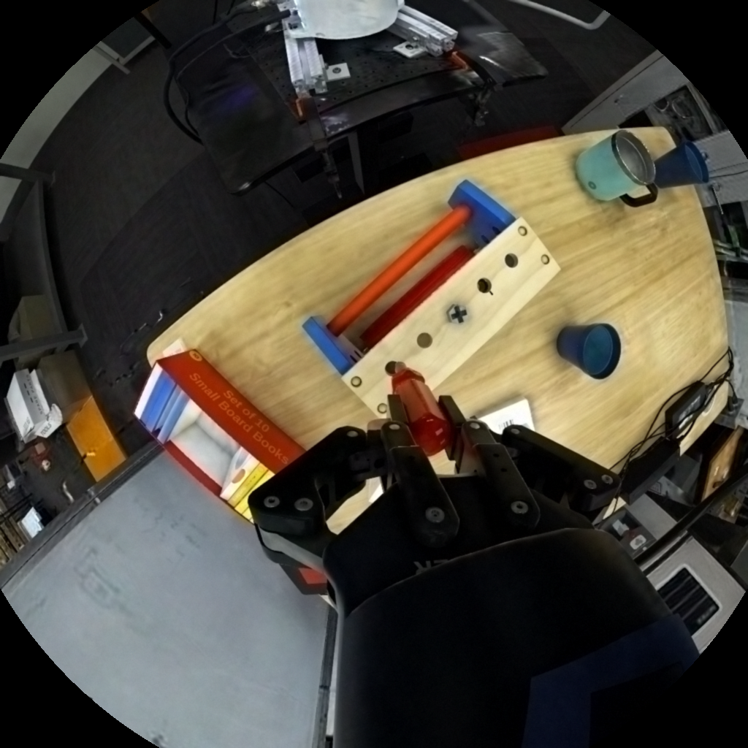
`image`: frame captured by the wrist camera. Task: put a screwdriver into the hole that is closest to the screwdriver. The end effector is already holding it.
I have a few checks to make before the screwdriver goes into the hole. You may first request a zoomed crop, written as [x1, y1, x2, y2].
[350, 310, 450, 410]
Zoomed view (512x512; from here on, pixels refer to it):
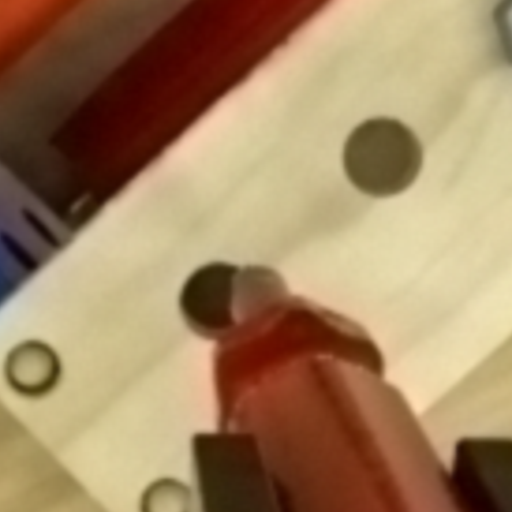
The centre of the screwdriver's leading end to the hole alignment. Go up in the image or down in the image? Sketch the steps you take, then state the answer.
Leading end at (250, 275), hole at (220, 301)
Gap along the axis ≈ 16.3 mm
Pushed straight in, it lands at (244, 258)
Its miss has a component of 43.6 px up in the image
Scale that way ≈ 5.27 px/mm
Offset = 43.6 / 5.27 = 8.3 mm
Answer: down
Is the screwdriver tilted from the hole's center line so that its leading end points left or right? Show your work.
Leading end at (250, 275)
50 mm back along its center line: (289, 372)
If it were straight, that would be at (271, 343)
The difference has a component of 19.6 px right
At about 6.94 px/mm, that's 19.6 / 6.94 = 2.8 mm
Its rear end leans asin(2.8 / 50) = 3° that way, so its leading end points left
Answer: left
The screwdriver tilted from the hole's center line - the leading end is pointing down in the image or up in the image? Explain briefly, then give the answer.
Leading end at (250, 275)
50 mm back along its center line: (289, 372)
If it were straight, that would be at (271, 343)
The difference has a component of 29.7 px down in the image
At about 6.76 px/mm, that's 29.7 / 6.76 = 4.4 mm
Its rear end leans asin(4.4 / 50) = 5° that way, so its leading end points up in the image
Answer: up
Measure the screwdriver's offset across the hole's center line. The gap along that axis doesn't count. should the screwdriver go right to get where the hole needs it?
no
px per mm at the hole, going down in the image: 5.2
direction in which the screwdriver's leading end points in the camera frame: [-0.04, -0.31, 0.95]
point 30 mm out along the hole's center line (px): (227, 339)
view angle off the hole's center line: 12°
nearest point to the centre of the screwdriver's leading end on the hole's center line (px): (223, 321)
